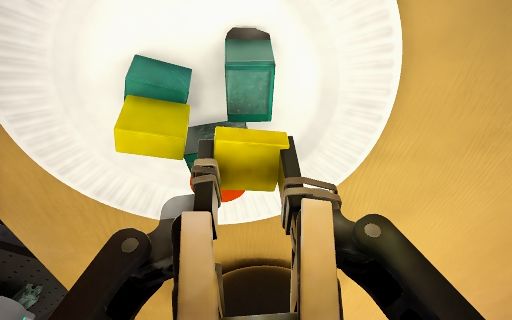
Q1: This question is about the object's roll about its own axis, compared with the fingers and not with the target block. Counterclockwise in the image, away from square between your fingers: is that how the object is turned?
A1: No

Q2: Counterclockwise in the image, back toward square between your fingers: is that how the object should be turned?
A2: Yes

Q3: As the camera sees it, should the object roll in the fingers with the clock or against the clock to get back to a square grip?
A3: against the clock

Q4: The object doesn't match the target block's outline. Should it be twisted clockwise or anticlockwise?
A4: anticlockwise

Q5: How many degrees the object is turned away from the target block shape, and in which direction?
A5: 8° clockwise

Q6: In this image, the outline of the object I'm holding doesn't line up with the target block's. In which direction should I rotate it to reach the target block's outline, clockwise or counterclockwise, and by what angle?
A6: Counterclockwise, 8°.

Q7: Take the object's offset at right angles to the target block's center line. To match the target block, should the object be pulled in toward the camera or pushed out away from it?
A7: Pulled in

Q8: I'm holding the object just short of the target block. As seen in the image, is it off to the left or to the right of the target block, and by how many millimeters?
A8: To the left, 3.7 mm

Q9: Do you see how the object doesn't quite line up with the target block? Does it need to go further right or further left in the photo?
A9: It needs to go further right.
